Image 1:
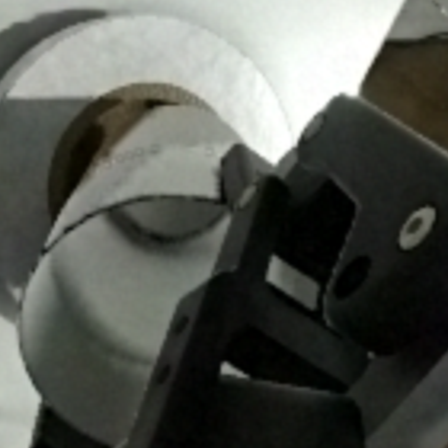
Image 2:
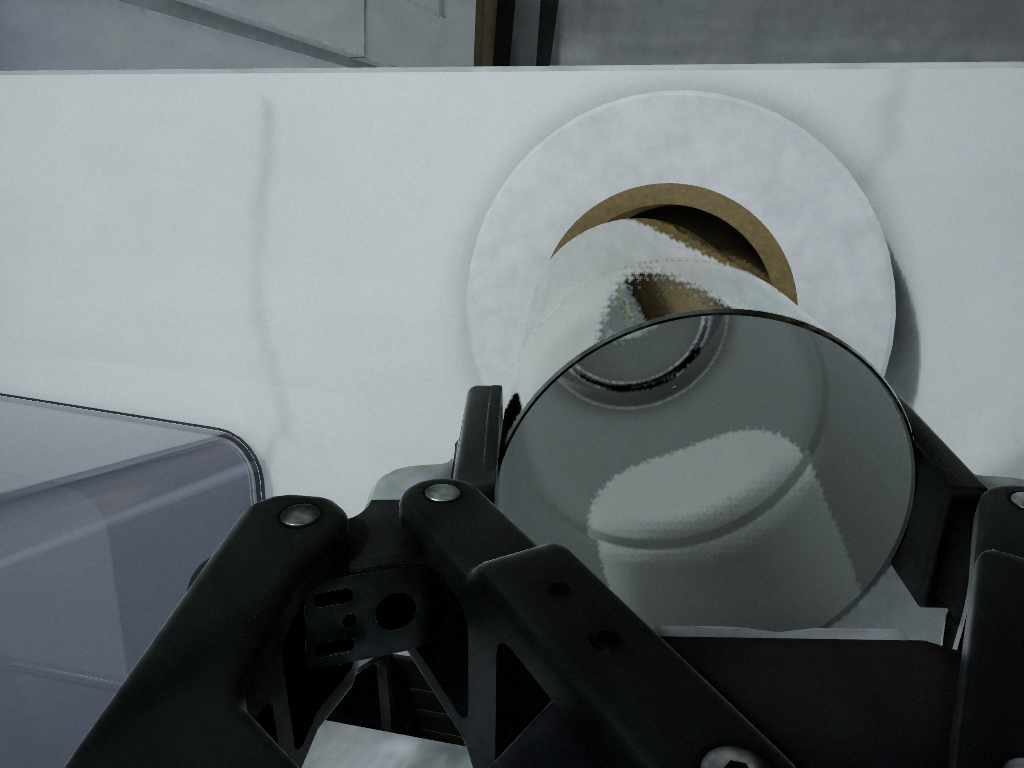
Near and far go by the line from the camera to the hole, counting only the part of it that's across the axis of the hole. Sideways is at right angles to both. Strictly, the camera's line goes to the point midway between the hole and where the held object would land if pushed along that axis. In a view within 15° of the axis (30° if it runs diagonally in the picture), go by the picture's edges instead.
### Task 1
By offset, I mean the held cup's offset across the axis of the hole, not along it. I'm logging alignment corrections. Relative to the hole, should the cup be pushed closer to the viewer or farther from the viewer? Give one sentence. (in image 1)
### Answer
It should be pushed closer to the viewer.

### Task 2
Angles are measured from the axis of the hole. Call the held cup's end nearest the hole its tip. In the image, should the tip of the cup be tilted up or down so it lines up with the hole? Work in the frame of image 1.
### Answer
down

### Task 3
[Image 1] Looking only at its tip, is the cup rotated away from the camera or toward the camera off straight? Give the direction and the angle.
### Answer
Away from the camera, 15°

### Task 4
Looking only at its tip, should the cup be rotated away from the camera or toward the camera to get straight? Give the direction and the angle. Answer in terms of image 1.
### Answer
Toward the camera, 15°

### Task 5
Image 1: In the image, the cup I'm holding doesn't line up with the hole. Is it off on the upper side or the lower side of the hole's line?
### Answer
upper

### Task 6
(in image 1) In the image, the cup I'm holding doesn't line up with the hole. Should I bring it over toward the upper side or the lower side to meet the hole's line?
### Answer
lower

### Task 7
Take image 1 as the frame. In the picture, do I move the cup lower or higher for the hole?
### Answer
Move it lower in the picture.
